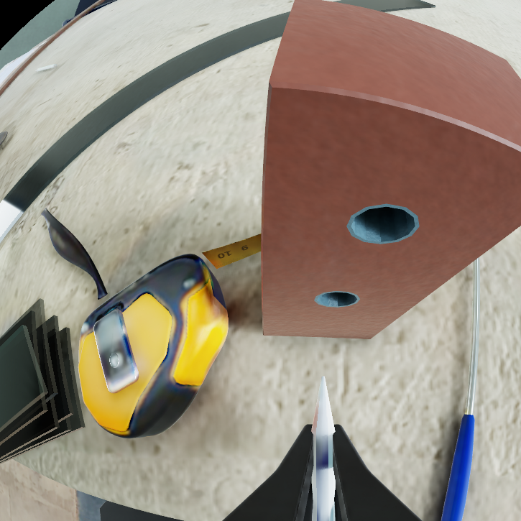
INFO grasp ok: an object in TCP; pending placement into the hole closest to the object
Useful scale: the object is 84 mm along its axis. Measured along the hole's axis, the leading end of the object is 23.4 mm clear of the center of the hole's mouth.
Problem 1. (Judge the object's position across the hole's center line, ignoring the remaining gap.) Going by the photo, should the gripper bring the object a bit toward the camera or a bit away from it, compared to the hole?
A bit toward the camera, 7.2 mm.

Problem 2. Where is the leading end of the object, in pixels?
[323, 376]

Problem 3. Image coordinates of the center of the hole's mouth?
[337, 299]

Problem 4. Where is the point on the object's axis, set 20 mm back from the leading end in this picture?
[323, 438]

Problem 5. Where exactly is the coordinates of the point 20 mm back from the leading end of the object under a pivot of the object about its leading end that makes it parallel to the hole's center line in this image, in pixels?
[323, 438]

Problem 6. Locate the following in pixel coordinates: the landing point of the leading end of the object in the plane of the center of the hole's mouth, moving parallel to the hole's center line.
[322, 307]

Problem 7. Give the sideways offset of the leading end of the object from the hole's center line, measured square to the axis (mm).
8.6
